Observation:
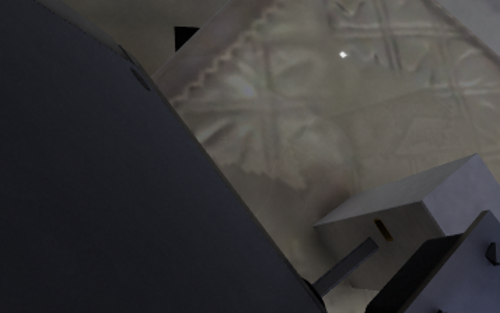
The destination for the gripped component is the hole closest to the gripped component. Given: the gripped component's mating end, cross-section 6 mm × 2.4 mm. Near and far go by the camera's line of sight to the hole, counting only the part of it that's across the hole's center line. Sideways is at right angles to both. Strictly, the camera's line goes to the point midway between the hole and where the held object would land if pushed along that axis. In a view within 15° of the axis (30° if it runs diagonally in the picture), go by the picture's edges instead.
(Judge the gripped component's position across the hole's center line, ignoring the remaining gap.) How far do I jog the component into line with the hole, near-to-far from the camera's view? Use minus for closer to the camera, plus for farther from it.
-3 mm
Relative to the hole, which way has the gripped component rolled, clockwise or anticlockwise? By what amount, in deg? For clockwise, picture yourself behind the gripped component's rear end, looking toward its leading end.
Unclear from this view: probably between 7° clockwise and 35° anticlockwise. A closer look or another angle would help.
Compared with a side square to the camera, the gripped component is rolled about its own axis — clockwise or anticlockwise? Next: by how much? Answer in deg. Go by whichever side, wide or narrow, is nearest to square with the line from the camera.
Hard to tell from this view: probably between 4° clockwise and 38° anticlockwise. A closer look or another angle would help.
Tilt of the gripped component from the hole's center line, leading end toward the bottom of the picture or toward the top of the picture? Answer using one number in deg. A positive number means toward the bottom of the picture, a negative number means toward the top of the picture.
0
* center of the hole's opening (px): (383, 229)
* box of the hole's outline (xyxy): [374, 220, 391, 239]
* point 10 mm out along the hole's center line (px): (365, 244)
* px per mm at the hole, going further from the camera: 1.1
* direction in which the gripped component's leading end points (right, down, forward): [0.77, -0.51, 0.38]
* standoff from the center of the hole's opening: 5 mm
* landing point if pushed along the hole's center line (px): (382, 235)
